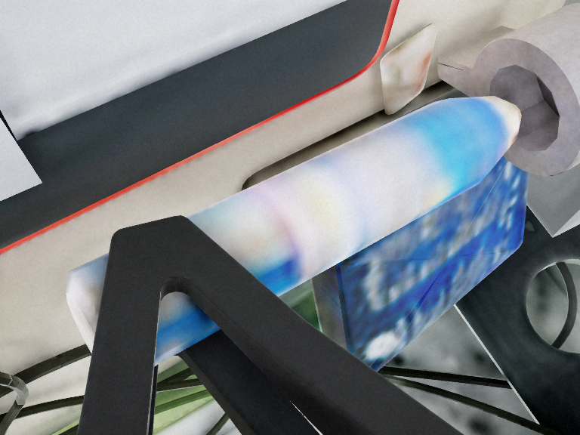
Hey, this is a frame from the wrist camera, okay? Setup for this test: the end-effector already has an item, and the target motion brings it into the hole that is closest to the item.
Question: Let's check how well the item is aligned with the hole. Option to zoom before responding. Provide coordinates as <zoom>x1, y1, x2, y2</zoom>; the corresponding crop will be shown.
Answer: <zoom>230, 0, 580, 350</zoom>
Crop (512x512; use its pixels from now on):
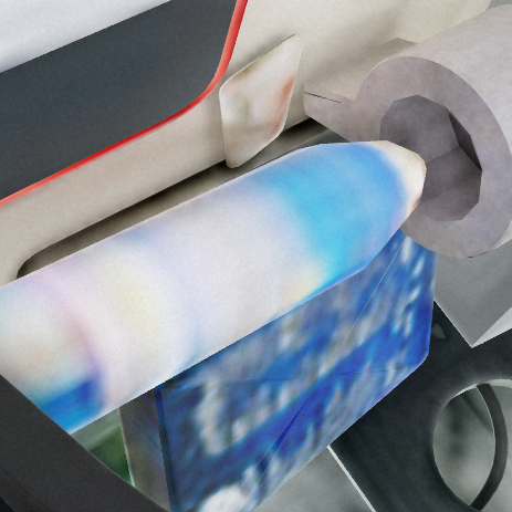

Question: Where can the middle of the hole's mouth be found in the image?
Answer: (427, 160)

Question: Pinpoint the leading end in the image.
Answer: (412, 167)

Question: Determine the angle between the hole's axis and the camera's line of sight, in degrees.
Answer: 51

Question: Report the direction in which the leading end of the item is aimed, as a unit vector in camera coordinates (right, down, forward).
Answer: [0.80, -0.40, 0.44]

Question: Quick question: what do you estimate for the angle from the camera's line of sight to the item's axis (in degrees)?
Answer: 44

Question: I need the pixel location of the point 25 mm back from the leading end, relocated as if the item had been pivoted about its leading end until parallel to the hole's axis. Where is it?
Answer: (308, 222)

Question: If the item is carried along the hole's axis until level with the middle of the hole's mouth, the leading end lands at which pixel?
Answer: (426, 159)

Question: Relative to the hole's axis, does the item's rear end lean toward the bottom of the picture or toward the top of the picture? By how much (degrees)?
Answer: 1° up

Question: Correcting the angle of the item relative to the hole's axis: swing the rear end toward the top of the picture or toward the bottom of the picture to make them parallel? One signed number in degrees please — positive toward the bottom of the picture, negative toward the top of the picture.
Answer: 1

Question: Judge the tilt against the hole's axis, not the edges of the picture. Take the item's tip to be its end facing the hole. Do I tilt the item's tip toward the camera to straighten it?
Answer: Yes.

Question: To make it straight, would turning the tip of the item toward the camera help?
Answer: Yes
